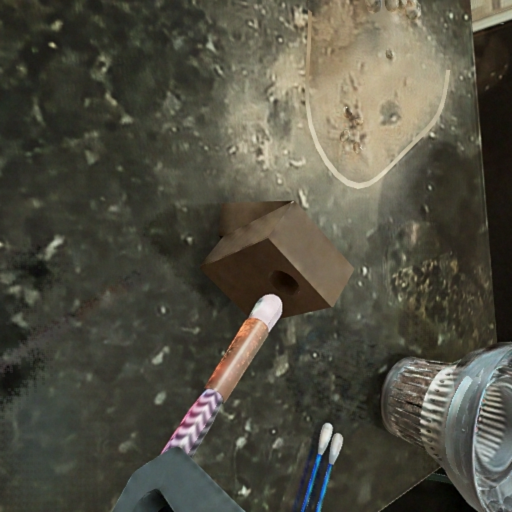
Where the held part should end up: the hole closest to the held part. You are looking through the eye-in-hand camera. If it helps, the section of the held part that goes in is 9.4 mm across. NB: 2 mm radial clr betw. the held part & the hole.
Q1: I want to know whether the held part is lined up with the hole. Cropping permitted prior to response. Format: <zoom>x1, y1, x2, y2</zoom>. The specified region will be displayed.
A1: <zoom>210, 230, 370, 390</zoom>
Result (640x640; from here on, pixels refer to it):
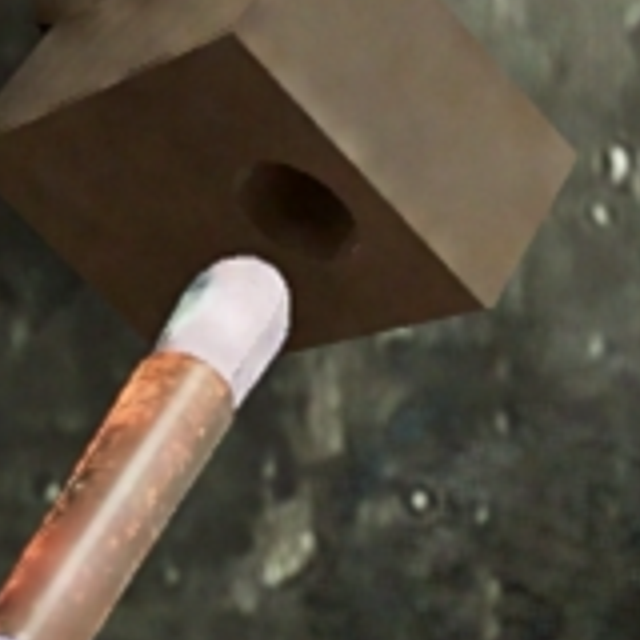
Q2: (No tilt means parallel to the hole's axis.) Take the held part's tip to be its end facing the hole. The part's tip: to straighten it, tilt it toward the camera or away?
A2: Toward, by 11°.
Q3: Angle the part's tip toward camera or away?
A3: toward
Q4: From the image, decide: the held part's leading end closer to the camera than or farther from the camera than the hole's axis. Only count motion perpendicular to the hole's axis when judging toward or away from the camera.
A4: Closer
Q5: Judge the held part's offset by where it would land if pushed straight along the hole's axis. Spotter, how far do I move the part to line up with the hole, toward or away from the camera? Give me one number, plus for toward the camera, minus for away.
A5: -4.2 mm
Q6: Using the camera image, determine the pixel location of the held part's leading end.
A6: [261, 273]
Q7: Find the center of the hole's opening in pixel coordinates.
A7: [295, 211]
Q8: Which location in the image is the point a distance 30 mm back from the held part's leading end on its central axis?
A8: [114, 508]
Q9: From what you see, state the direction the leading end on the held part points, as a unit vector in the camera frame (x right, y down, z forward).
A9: [0.42, -0.58, 0.70]
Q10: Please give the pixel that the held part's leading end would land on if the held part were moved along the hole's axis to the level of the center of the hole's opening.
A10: [313, 194]
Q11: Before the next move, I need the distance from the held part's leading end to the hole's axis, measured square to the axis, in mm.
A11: 4.3 mm
